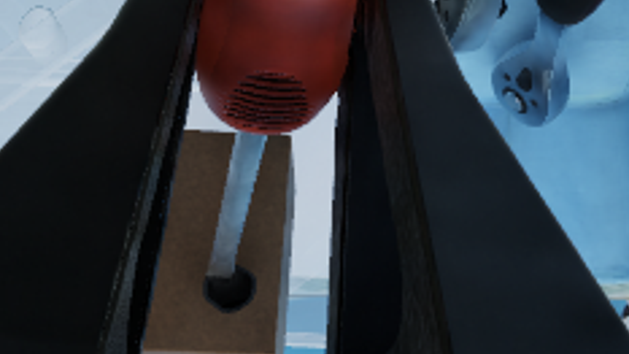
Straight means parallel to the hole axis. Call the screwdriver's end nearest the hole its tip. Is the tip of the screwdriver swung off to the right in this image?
No.
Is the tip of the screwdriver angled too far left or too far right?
Too far left
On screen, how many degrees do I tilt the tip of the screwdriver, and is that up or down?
3.8°, up
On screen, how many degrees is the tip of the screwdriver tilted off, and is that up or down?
3.8°, down
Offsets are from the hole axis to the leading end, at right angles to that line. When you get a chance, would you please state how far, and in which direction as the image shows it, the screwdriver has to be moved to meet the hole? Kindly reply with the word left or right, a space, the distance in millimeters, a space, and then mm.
right 3 mm
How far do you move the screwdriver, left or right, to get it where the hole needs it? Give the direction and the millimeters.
3 mm right
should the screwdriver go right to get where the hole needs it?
yes
